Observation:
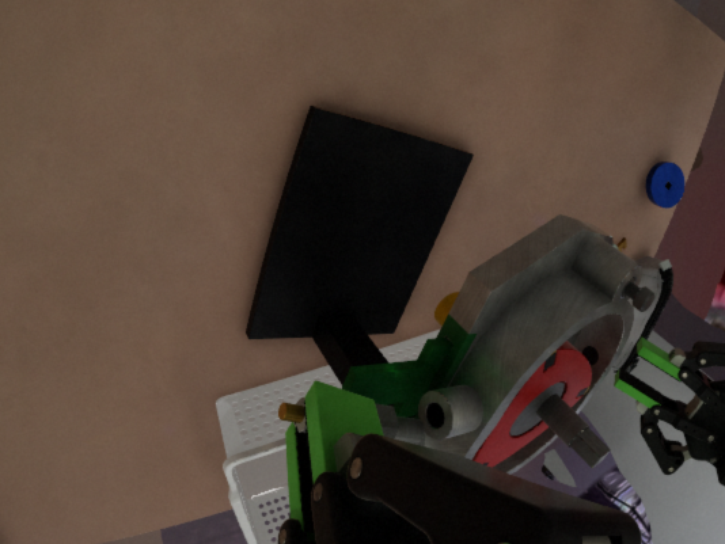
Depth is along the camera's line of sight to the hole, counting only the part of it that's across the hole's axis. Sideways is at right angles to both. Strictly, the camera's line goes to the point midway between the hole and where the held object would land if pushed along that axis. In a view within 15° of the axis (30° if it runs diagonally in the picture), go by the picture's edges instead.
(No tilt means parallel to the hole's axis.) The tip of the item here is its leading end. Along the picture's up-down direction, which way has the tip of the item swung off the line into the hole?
Downward
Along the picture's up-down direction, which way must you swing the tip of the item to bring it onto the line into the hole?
Upward
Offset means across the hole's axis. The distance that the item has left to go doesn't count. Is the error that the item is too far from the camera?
Yes
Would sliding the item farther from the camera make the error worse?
Yes
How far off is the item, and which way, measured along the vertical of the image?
5 mm toward the bottom
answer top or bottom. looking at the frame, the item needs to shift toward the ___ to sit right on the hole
top
